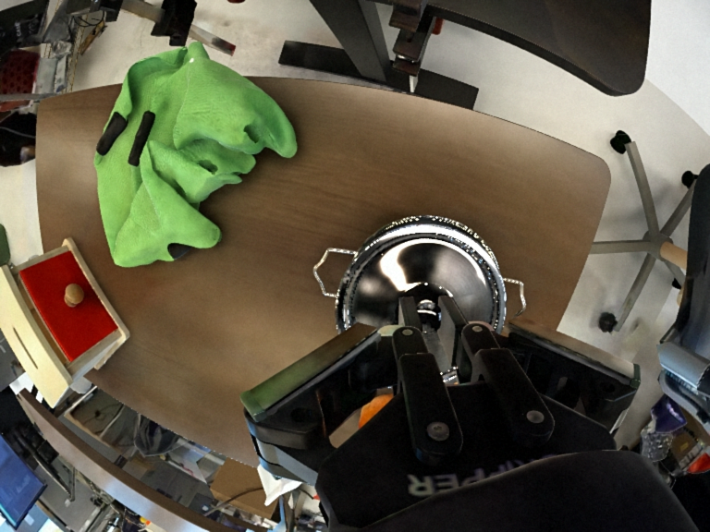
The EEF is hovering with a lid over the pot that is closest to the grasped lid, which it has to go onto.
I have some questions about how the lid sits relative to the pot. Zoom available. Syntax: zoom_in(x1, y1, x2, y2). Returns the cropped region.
zoom_in(270, 170, 530, 430)
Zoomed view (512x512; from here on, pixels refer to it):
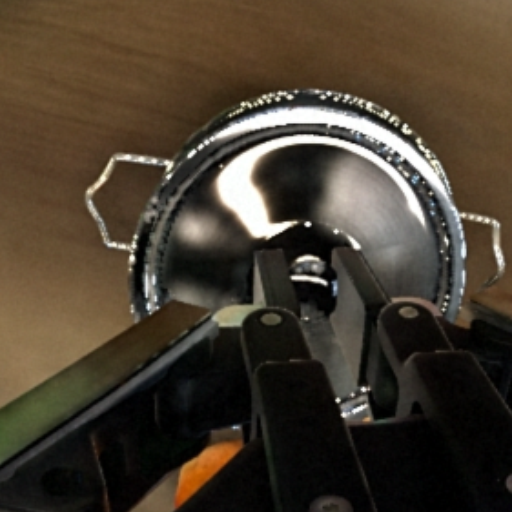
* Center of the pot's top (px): [304, 244]
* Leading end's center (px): [302, 280]
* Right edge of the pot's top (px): [457, 229]
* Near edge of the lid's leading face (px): [284, 129]
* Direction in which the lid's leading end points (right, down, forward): [0.05, -0.13, 0.99]
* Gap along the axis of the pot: 24.6 mm
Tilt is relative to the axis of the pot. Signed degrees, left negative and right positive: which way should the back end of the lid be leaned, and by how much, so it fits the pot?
-8.1°
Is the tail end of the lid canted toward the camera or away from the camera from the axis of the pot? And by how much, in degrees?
Toward, 11.9 degrees
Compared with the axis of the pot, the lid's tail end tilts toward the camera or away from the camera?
Toward
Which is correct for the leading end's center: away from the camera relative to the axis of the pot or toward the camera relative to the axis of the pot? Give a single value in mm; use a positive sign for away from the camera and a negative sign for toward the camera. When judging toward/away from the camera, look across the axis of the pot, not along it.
-0.6
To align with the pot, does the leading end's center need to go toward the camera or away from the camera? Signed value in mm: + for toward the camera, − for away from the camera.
-0.6
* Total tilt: 14.3 degrees
